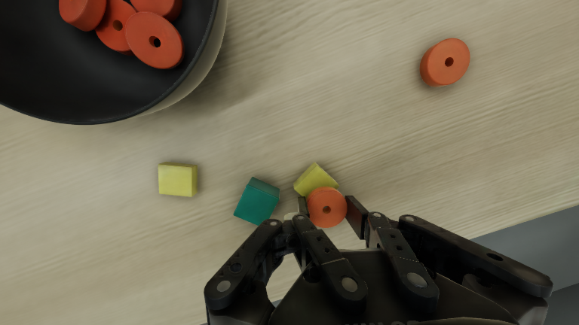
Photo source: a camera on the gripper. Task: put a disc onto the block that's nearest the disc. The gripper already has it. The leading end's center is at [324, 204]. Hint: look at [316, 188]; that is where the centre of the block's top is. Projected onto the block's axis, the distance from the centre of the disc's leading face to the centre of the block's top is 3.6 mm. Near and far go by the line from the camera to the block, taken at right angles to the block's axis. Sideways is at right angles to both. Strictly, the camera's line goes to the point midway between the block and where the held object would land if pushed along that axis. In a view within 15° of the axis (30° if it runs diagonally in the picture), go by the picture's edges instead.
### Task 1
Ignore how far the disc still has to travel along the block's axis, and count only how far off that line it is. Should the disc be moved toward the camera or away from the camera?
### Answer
toward the camera

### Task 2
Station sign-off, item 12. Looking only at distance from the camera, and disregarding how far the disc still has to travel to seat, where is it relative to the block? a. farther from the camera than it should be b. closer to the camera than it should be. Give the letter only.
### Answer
a

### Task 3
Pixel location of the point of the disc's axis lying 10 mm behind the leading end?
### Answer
[326, 209]

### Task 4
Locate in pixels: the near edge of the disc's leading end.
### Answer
[316, 187]

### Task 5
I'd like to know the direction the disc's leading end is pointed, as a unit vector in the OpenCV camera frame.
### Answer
[-0.02, -0.19, 0.98]

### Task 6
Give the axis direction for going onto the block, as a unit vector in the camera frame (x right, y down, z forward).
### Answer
[-0.02, -0.22, 0.98]

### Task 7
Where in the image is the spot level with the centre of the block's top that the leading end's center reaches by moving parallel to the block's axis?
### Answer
[323, 202]

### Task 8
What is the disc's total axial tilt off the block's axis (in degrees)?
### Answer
1.4 degrees

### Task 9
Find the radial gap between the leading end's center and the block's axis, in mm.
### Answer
17 mm
